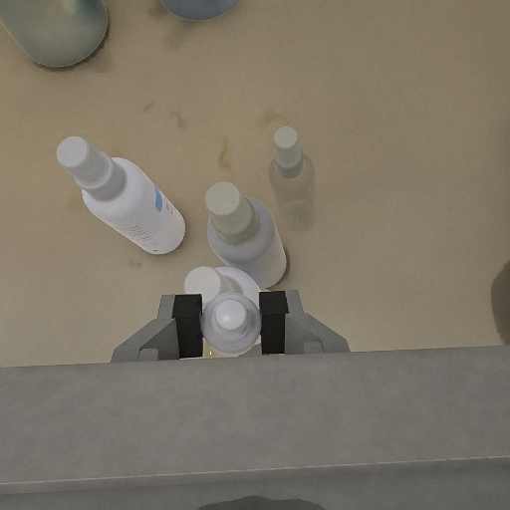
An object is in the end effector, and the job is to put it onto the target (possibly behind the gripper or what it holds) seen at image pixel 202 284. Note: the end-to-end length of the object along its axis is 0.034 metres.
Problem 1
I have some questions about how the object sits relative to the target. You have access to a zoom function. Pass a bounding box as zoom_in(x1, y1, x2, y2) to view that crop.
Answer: zoom_in(60, 240, 290, 470)
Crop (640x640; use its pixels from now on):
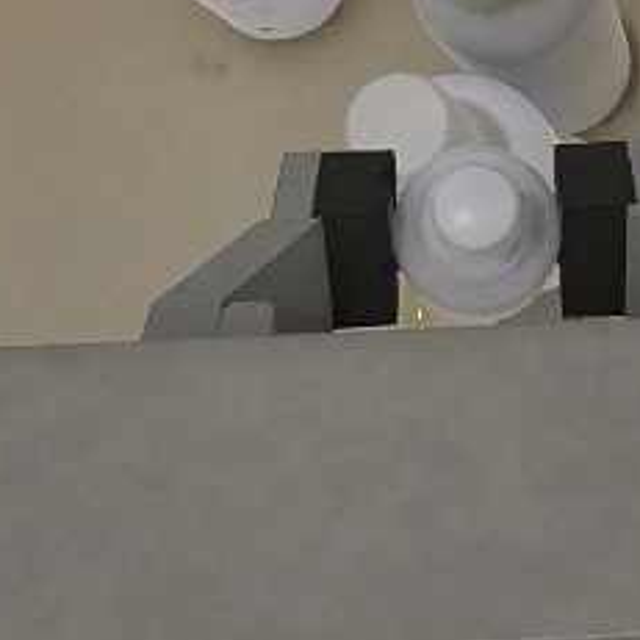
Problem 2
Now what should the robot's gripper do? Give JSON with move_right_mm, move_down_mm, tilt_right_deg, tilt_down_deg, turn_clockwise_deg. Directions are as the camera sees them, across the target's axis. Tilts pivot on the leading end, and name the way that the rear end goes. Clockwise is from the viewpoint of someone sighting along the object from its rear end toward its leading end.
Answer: {"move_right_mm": -15.0, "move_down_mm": -19.2, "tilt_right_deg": -10, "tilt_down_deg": 2, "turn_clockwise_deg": 0}
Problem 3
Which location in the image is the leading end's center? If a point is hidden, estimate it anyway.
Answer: [478, 243]
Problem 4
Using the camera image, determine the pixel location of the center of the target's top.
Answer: [396, 124]
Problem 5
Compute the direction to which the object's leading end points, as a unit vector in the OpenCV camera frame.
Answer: [-0.04, 0.27, 0.96]
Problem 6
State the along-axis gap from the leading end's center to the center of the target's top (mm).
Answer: 12.3 mm
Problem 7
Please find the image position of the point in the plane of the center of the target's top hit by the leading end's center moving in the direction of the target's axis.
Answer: [493, 250]
